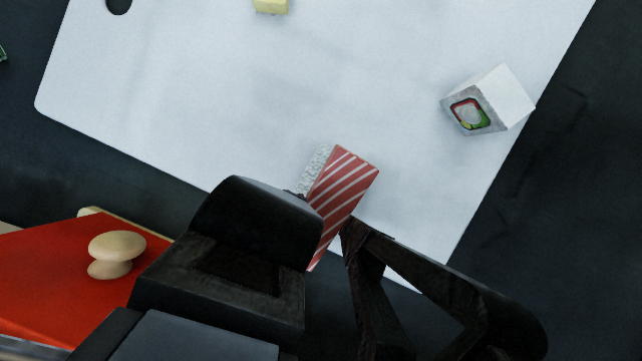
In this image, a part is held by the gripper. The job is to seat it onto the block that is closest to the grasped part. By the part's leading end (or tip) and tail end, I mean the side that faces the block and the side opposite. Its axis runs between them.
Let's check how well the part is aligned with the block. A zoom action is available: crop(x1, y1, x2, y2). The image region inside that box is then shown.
crop(190, 100, 410, 320)
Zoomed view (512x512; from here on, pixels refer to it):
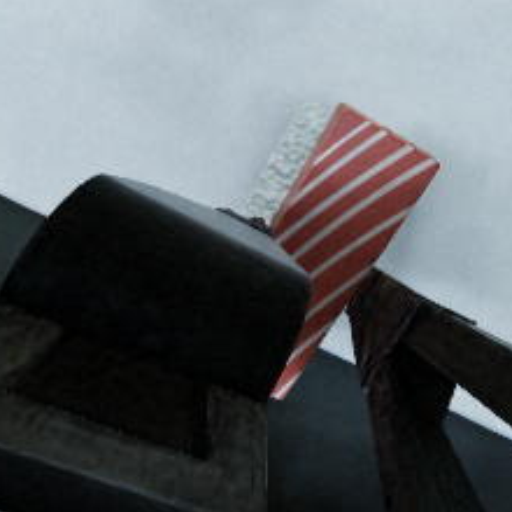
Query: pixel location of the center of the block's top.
[299, 229]
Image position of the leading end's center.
[307, 251]
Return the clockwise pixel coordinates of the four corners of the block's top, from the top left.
[302, 96], [411, 159], [296, 356], [190, 298]
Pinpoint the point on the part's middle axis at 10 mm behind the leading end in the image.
[309, 271]
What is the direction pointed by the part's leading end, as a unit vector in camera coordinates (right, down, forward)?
[-0.04, -0.34, 0.94]
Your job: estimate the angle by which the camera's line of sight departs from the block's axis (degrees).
10.5
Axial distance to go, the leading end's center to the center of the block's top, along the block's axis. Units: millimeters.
Can't tell exactly when looking along the axis: about 9 to 24 mm. A side view would help.
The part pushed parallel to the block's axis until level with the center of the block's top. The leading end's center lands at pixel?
[307, 235]
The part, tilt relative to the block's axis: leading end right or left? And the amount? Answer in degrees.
2.4° left
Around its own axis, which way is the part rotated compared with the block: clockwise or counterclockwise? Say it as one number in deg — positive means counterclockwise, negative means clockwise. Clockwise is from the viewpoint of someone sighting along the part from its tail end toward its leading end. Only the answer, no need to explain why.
0.5
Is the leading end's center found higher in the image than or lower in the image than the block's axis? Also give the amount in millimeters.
1.6 mm lower
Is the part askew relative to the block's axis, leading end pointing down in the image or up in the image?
up
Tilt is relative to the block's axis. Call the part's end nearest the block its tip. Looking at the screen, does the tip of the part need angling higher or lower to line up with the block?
Lower
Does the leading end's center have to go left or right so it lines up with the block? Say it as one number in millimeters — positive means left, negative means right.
2.6
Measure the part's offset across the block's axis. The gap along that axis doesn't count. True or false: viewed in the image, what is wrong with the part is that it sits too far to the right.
True
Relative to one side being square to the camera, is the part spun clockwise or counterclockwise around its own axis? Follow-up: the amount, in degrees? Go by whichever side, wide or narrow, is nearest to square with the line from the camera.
34.1° clockwise
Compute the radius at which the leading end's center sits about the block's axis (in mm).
3.1
